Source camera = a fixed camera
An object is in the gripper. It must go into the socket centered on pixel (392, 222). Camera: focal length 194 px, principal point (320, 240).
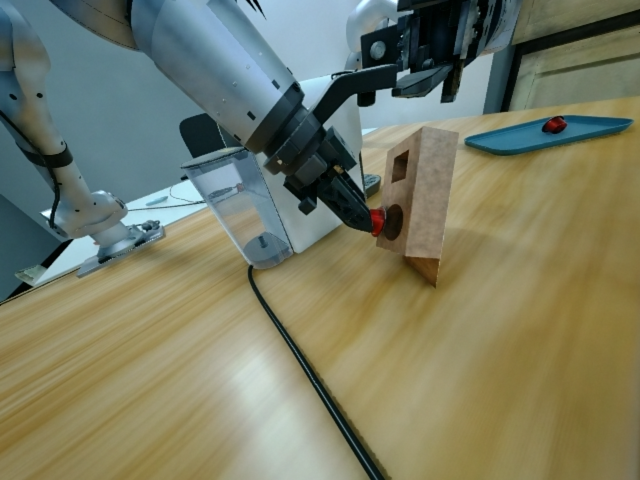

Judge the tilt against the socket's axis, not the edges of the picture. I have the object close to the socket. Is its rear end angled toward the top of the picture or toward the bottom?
Top
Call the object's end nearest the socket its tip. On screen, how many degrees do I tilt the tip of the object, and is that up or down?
6°, up
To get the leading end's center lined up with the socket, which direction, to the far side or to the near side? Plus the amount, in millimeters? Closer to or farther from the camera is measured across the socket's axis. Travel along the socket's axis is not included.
24.5 mm to the near side
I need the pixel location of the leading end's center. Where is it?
(378, 222)
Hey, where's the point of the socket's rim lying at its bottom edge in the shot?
(389, 240)
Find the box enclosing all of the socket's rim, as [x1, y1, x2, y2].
[383, 203, 403, 241]
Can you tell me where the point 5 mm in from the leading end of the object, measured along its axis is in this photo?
(374, 221)
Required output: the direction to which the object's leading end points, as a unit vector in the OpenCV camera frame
[0.97, 0.17, 0.17]
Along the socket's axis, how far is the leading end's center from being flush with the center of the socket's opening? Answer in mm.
3.7 mm
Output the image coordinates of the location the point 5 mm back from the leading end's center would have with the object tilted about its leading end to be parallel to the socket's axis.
(374, 221)
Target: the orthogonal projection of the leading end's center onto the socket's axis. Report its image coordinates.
(389, 222)
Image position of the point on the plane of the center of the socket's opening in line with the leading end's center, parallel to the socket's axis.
(381, 222)
